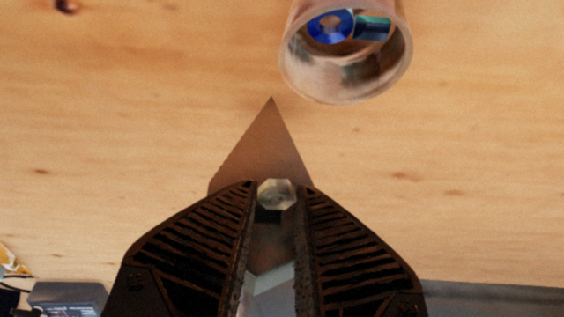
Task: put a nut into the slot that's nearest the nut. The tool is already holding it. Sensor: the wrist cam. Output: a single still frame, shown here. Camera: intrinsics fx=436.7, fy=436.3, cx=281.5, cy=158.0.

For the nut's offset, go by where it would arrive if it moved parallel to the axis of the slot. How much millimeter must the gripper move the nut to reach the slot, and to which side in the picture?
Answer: 4 mm to the left
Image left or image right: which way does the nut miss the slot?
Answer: Image right
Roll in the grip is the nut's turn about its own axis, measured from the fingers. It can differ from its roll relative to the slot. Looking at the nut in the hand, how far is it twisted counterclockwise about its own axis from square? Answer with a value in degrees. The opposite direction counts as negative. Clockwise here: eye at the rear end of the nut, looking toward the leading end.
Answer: 5.8
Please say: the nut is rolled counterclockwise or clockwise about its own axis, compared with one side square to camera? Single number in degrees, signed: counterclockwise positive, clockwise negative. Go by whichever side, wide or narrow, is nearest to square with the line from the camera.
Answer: 9.2
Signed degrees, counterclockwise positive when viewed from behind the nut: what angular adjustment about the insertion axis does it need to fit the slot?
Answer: -4.7
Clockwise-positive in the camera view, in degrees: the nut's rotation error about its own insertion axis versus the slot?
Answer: -4.7°
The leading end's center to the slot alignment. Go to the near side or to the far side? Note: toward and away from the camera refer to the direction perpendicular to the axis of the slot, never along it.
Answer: near side
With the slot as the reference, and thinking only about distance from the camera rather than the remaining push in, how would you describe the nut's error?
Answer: Further from the camera than the target
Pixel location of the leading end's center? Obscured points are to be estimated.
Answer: (275, 203)
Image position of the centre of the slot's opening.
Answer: (261, 214)
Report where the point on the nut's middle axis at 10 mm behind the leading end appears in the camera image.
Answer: (278, 187)
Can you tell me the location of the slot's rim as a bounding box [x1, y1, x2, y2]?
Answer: [239, 203, 282, 224]
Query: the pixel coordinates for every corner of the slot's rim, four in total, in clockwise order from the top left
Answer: (241, 203), (282, 207), (281, 224), (239, 221)
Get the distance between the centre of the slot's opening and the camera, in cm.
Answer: 15.5 cm
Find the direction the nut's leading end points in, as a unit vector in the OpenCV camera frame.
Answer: [-0.10, 0.61, 0.78]
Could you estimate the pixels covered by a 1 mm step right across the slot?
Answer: 2.8
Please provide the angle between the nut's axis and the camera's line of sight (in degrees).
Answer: 32.5
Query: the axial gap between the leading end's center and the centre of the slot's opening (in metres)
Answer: 0.006
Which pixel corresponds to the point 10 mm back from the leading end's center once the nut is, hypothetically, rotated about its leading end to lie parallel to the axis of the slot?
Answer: (277, 188)
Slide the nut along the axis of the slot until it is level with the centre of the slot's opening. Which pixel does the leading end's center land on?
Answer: (274, 211)
